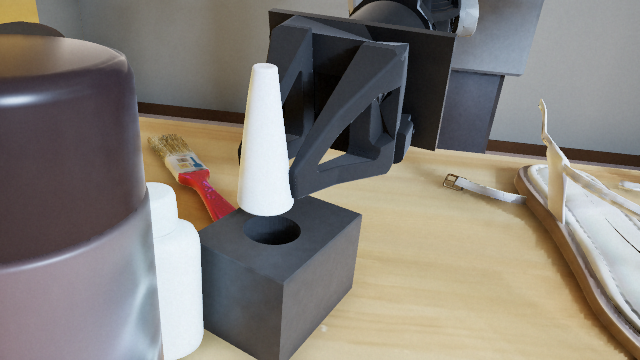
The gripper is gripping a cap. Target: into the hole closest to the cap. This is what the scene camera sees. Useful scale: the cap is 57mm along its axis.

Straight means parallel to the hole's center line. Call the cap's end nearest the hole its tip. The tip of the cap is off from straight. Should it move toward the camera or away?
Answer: toward
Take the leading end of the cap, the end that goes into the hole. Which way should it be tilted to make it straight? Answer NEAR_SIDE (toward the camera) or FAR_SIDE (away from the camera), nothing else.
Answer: NEAR_SIDE
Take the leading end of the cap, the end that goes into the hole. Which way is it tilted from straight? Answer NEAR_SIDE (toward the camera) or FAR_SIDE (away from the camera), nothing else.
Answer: FAR_SIDE
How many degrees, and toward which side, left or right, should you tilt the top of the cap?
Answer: 2 degrees, right
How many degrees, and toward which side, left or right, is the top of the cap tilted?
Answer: 2 degrees, left
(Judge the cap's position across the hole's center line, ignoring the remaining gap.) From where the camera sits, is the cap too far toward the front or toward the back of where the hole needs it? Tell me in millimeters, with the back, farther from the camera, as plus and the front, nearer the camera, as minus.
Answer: +5.2 mm
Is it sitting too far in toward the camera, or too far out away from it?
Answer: Too far out away from it
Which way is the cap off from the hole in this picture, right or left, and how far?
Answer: Left, 3.1 mm
